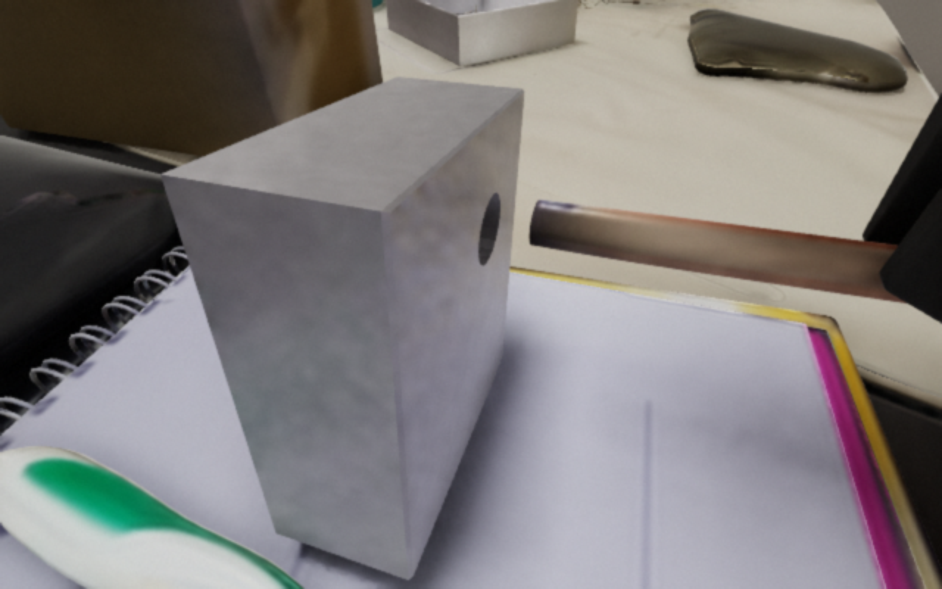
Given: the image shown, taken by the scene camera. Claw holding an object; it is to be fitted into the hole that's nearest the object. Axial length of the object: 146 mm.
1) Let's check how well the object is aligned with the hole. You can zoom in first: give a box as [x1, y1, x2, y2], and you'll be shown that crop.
[400, 100, 670, 370]
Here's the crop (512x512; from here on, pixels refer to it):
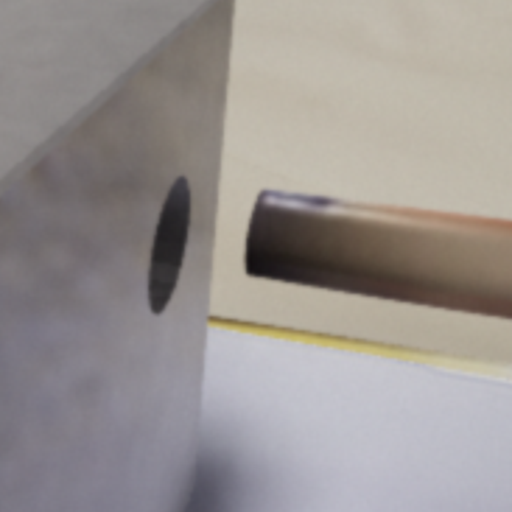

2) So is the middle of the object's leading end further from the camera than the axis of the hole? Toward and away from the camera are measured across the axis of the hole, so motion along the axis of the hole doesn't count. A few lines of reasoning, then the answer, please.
Leading end at (255, 232), hole at (170, 245)
Gap along the axis ≈ 7.8 mm
Pushed straight in, it lands at (181, 220)
Its miss has a component of 6.2 px further from the camera
Scale that way ≈ 2.17 px/mm
Offset = 6.2 / 2.17 = 2.9 mm
So: yes

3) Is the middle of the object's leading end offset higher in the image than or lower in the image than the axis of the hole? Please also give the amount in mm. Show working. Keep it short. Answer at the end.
Leading end at (255, 232), hole at (170, 245)
Gap along the axis ≈ 7.8 mm
Pushed straight in, it lands at (181, 220)
Its miss has a component of 27.1 px toward the top of the picture
Scale that way ≈ 9.92 px/mm
Offset = 27.1 / 9.92 = 2.7 mm
So: higher, 2.7 mm
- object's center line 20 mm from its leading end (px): (460, 261)
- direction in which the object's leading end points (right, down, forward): [-0.94, -0.18, 0.27]
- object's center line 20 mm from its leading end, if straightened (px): (459, 264)
